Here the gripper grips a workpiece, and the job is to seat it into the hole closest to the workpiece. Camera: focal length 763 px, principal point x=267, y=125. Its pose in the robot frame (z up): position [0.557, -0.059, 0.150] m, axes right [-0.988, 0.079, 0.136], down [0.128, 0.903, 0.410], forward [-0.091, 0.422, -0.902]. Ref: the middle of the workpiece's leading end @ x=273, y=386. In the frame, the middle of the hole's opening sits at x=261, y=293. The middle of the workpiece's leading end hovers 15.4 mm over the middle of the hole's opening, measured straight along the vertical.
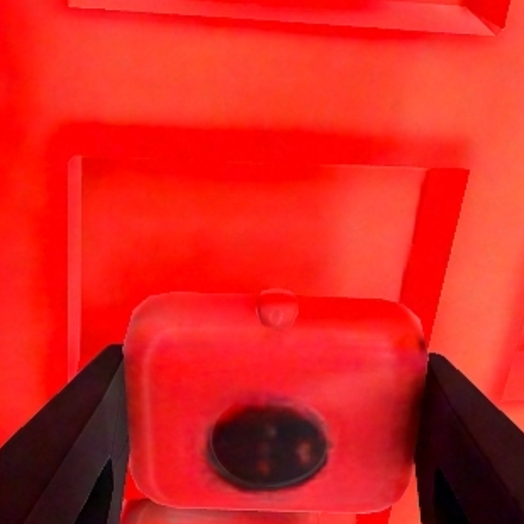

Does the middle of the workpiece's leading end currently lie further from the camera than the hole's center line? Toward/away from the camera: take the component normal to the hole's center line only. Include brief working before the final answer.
Leading end at x=273, y=386, hole at x=261, y=293
Gap along the axis ≈ 15.4 mm
Pushed straight in, it lands at x=259, y=319
Its miss has a component of 24.9 px further from the camera
Scale that way ≈ 4.93 px/mm
Offset = 24.9 / 4.93 = 5.1 mm
Answer: yes

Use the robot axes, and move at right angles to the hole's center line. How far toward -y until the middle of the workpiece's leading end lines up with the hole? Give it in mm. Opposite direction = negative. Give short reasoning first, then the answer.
Move to the right ≈ 1.2 mm, along [-1.00, -0.08, 0.00]
Move further from the camera ≈ -5.1 mm, along [-0.08, 1.00, 0.00]
y: 1.2 × -0.08 + -5.1 × 1.0 = -5.2 mm
Answer: 5.2

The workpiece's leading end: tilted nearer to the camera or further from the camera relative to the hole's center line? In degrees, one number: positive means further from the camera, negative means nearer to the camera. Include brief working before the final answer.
Leading end at x=273, y=386
10 mm back along its center line: x=272, y=440
If it were straight, that would be at x=283, y=439
The difference has a component of 1.4 px nearer to the camera
At about 5.42 px/mm, that's 1.4 / 5.42 = 0.3 mm
Its back end leans asin(0.3 / 10) = 2° that way, so its leading end points further from the camera
Answer: 2

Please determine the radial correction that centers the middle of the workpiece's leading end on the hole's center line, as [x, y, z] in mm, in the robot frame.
[-0.8, -5.1, 0.0]

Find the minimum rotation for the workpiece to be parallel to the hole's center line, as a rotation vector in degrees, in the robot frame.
[-1, -9, 0]

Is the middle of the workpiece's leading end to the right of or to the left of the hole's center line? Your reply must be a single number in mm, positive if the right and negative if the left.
-1.2

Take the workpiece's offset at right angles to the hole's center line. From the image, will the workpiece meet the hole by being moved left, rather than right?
No

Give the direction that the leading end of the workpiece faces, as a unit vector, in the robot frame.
[-0.15, 0.01, -0.99]

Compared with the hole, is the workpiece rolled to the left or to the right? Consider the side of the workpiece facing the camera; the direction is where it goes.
left

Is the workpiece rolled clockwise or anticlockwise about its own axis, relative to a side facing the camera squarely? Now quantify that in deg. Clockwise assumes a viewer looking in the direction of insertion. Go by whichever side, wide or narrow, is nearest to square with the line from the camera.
clockwise, 1°

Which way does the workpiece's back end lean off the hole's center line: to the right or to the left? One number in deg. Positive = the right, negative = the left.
-9

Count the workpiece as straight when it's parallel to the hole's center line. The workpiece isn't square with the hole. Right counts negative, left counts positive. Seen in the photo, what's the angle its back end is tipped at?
9°
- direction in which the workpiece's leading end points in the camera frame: [0.02, -0.41, 0.91]
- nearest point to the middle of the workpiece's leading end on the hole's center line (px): x=275, y=358
